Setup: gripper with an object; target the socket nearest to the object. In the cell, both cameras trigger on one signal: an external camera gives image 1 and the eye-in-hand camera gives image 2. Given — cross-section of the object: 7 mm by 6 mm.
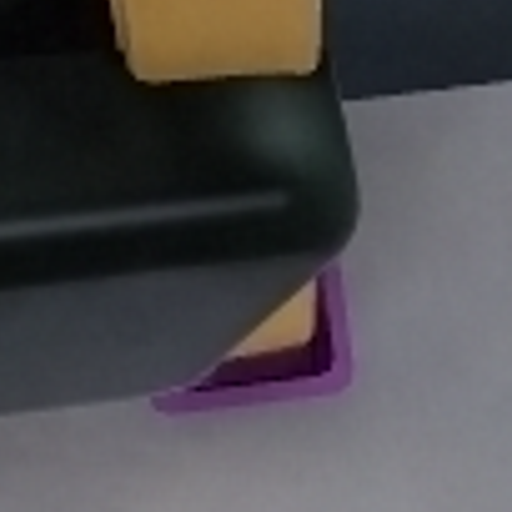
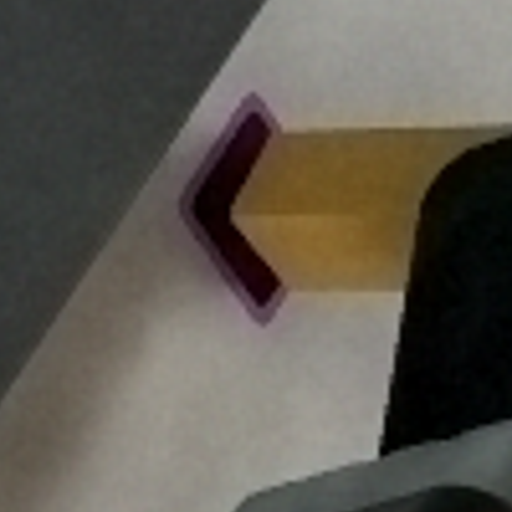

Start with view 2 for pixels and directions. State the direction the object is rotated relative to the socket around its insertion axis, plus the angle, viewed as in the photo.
counterclockwise, 4.6°
